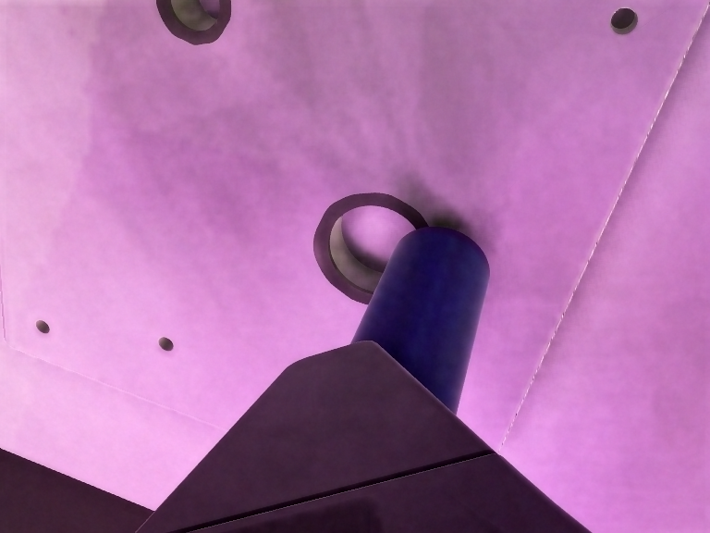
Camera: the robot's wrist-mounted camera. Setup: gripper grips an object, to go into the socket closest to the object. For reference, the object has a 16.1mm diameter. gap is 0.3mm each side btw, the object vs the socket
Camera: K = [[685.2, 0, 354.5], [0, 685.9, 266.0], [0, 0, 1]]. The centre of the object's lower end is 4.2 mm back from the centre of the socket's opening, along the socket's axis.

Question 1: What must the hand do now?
Tilt the object's tail end 6° toward the viewer, pivoting on its leading end. Shift the object 11 mm to the left and 5 mm away from the viewer. Then guide it straight in.
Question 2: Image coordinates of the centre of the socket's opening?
x=375, y=251
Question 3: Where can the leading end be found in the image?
x=440, y=267
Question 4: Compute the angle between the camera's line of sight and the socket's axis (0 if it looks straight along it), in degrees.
31
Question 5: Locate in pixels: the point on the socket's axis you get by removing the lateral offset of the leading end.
x=369, y=263
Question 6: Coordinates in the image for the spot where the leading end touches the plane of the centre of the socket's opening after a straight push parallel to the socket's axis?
x=444, y=256
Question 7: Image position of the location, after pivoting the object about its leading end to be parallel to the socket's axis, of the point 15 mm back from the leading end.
x=422, y=316
